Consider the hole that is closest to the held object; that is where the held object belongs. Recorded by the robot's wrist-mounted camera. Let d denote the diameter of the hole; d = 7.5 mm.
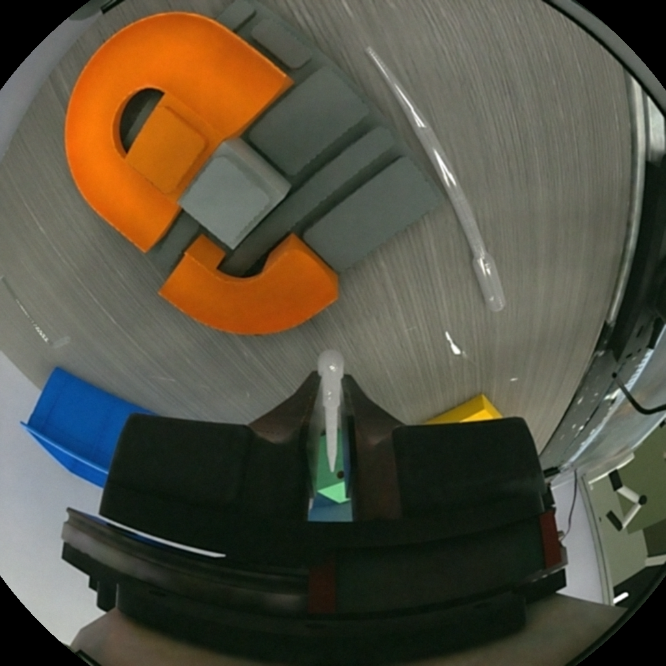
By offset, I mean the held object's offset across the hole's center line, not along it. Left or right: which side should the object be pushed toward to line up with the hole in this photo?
right
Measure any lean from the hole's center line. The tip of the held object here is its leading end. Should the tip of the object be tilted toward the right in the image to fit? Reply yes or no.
yes
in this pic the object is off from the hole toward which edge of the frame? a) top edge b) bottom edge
a
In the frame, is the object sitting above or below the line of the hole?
Above
